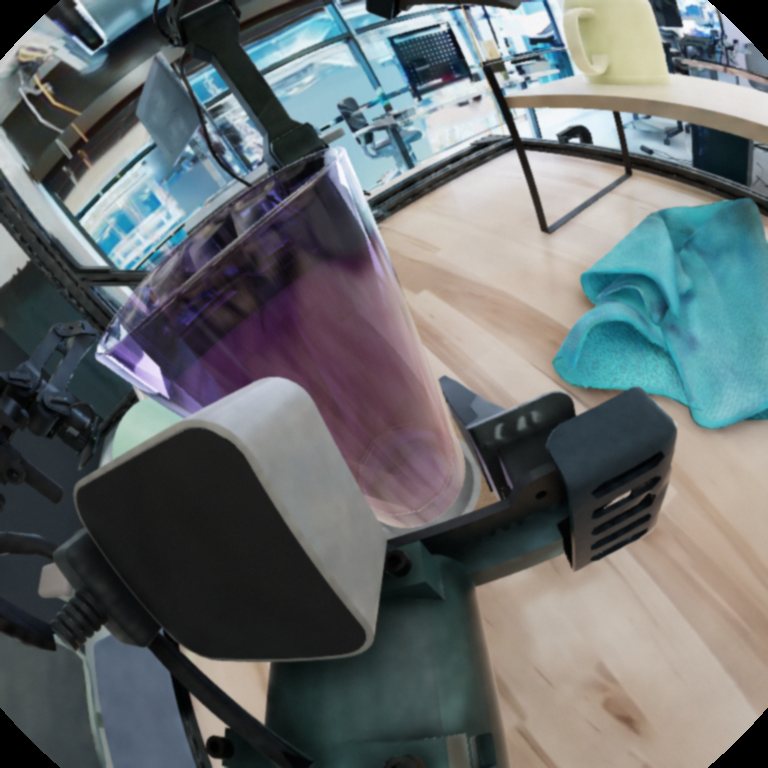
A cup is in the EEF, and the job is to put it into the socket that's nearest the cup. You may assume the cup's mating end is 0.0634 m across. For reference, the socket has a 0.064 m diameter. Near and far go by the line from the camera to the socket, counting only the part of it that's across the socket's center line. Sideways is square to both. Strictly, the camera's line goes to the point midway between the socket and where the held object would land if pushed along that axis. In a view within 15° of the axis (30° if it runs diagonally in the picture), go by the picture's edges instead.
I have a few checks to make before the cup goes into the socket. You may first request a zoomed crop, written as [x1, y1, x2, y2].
[170, 150, 620, 600]
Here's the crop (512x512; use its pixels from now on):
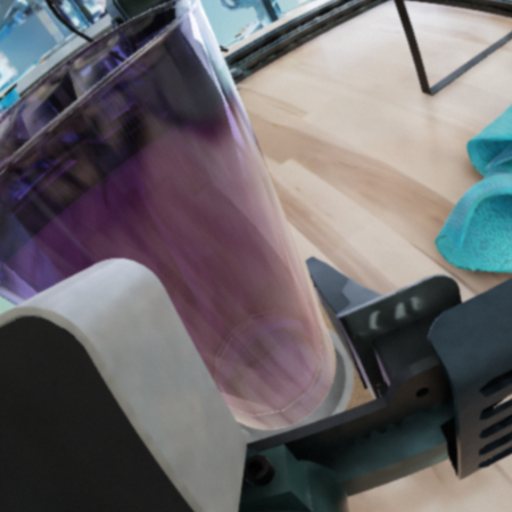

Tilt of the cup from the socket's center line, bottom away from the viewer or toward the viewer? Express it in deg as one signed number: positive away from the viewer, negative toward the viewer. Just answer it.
0

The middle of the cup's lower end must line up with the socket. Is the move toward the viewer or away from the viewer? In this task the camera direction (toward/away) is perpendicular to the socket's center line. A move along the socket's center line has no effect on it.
toward

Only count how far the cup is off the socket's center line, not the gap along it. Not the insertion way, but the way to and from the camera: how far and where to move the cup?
3.3 mm closer to the camera

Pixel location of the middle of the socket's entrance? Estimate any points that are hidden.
(283, 381)

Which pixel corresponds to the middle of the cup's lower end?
(275, 370)

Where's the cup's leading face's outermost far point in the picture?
(243, 335)

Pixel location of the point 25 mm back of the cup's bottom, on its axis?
(255, 349)

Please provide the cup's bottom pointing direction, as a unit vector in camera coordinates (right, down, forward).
[0.42, 0.59, 0.68]

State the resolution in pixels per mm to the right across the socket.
2.0

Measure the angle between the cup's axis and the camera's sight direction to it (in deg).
32

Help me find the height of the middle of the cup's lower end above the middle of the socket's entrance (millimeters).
7.2

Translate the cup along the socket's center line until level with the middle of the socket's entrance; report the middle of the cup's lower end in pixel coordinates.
(280, 376)

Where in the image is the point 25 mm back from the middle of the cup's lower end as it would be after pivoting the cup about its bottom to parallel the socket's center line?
(255, 349)
